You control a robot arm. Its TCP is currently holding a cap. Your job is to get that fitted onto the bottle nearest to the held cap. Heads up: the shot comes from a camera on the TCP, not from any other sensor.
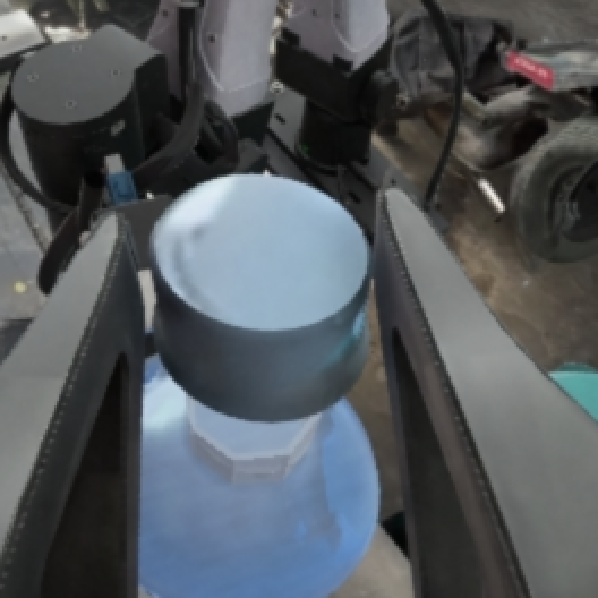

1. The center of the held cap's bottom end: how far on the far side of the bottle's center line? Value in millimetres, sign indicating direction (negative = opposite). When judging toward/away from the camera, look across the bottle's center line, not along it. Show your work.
Bottom at (261, 330), bottle at (254, 396)
Gap along the axis ≈ 35.5 mm
Pushed straight on, it lands at (249, 416)
Its miss has a component of 19.9 px towards the camera
Scale that way ≈ 4.5 px/mm
Offset = 19.9 / 4.5 = 4.4 mm
So: -4.4
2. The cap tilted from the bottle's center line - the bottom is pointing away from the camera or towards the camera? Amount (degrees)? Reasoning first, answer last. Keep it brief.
If it were straight, the cap would be seen about 30° from end-on
It's seen about 35° from end-on
Its rear end leans 35 - 30 = 5° away from the camera, so its bottom points towards the camera
So: Towards, 5°
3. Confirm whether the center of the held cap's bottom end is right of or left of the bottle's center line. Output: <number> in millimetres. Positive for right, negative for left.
-0.3
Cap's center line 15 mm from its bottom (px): (267, 269)
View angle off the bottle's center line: 24°
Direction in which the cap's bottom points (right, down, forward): [-0.05, 0.77, 0.64]
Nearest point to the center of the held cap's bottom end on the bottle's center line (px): (266, 306)
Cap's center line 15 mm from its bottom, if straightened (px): (268, 278)
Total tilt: 5°
